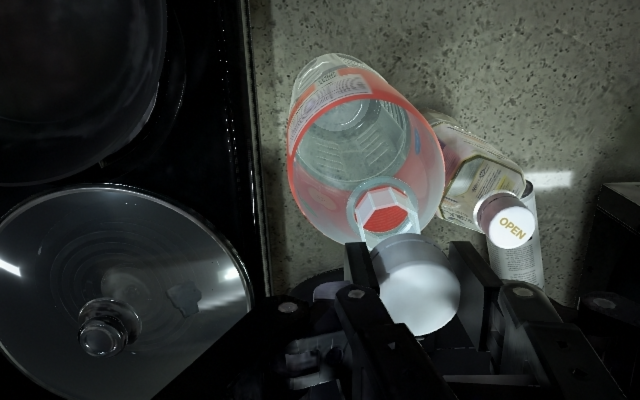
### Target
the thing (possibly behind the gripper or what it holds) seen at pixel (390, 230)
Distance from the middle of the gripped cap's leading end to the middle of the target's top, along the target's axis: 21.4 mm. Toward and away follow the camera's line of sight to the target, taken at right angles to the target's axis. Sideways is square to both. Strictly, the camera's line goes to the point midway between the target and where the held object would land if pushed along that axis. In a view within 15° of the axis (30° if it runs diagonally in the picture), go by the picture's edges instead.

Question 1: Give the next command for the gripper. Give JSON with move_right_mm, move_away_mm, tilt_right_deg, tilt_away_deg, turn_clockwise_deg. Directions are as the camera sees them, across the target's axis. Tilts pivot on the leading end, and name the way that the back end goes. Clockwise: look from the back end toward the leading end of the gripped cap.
{"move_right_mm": 0.1, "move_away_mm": -5.8, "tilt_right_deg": 0, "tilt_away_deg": -1, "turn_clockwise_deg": 0}
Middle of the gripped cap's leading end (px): (405, 269)
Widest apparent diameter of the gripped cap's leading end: 84 px
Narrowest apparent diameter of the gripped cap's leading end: 70 px
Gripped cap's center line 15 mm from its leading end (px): (414, 292)
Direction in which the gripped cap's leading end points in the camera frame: [-0.04, -0.40, 0.92]
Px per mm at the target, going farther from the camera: 2.2
